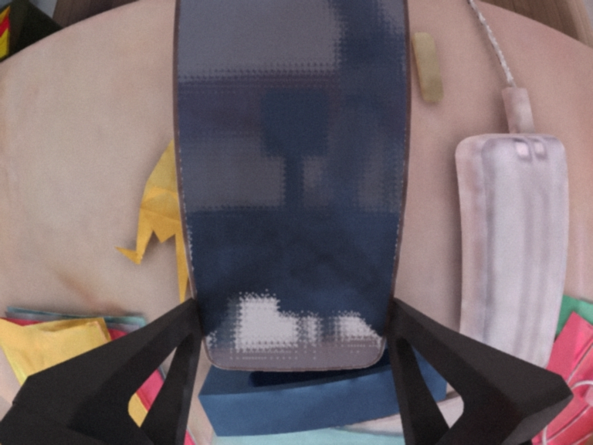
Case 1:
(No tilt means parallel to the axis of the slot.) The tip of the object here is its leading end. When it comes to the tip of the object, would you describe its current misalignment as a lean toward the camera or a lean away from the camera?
Away
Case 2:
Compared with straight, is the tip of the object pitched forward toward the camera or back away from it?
The tip is pitched back away from the camera.
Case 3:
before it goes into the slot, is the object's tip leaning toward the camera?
no
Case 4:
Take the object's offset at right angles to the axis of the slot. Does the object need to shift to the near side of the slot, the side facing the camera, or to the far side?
far
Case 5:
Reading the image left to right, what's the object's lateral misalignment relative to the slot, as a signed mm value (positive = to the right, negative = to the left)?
-16.4 mm
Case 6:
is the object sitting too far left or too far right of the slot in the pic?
too far left
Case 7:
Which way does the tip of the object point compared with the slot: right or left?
Left
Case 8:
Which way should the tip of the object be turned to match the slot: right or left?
Right
